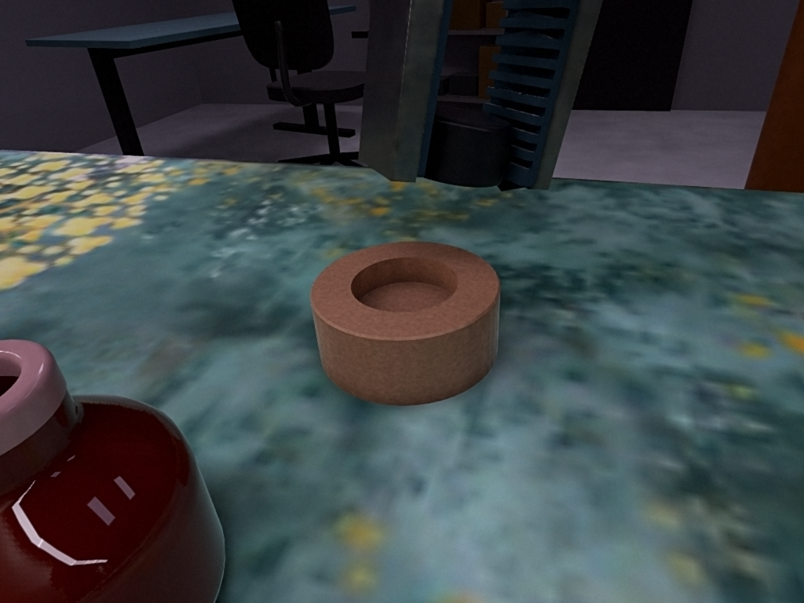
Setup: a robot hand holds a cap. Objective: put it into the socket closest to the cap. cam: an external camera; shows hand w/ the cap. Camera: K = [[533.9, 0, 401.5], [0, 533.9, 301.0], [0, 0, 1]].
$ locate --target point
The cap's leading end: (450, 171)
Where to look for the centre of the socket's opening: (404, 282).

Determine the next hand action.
Swing the cap's top 13 deg left and 5 deg toward the camera, pivoting on its leading end. Shift the cap 13.0 mm left and 6.7 mm toward the camera. Then slide it straight in.
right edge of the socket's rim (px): (458, 280)
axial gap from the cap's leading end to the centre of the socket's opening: 27.7 mm
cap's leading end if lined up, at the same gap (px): (398, 183)
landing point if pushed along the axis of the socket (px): (451, 268)
